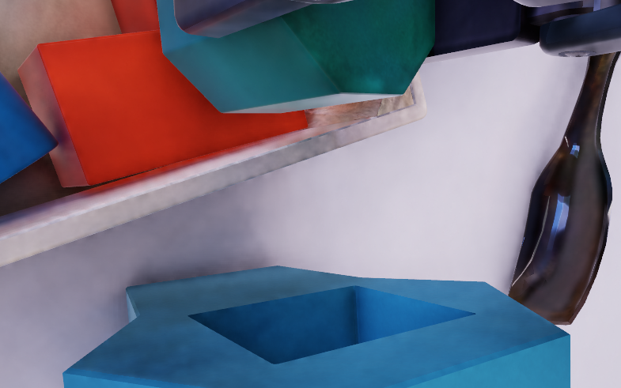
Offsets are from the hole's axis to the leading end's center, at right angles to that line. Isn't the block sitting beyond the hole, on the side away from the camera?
Yes
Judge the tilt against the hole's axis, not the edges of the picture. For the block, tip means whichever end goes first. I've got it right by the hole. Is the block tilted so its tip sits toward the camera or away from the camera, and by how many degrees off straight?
Tip away from the camera, 3°
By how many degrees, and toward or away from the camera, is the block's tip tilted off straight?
3 degrees, away from the camera.
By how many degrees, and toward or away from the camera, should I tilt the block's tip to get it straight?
3 degrees, toward the camera.
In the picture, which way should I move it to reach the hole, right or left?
right
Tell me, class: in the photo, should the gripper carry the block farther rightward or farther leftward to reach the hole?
It should carry it farther rightward.
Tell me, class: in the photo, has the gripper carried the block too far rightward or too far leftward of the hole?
It has carried it too far leftward.
